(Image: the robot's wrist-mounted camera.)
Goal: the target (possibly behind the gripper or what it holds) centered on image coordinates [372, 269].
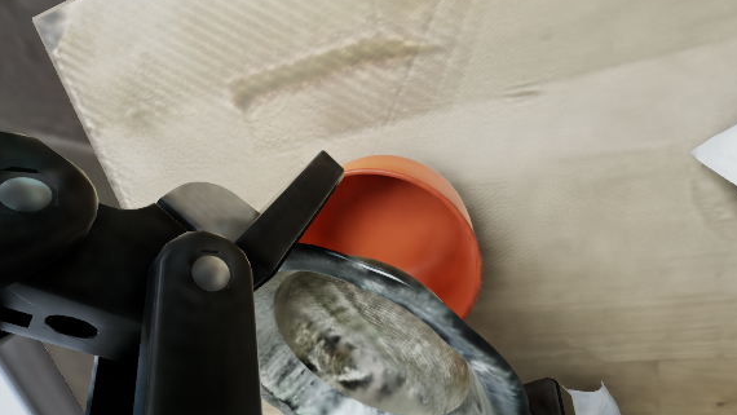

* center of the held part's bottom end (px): (380, 307)
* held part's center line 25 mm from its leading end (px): (348, 374)
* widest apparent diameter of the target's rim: 200 px
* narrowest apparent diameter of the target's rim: 169 px
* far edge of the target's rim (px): (350, 343)
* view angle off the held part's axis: 52°
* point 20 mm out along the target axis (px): (360, 302)
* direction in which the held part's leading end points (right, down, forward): [0.41, -0.51, 0.75]
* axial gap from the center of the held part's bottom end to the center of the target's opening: 14 mm
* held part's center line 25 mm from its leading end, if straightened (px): (364, 364)
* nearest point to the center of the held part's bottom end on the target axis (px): (364, 291)
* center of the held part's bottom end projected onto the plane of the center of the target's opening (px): (386, 284)
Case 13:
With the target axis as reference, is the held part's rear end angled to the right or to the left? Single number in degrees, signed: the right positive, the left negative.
-8
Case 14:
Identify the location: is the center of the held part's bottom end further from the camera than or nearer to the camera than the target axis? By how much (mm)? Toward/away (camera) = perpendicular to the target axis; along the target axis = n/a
further, 4 mm
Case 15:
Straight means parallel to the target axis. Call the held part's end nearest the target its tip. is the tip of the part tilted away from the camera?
no
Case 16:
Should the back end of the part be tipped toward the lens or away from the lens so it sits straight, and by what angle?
Toward the lens, 15°
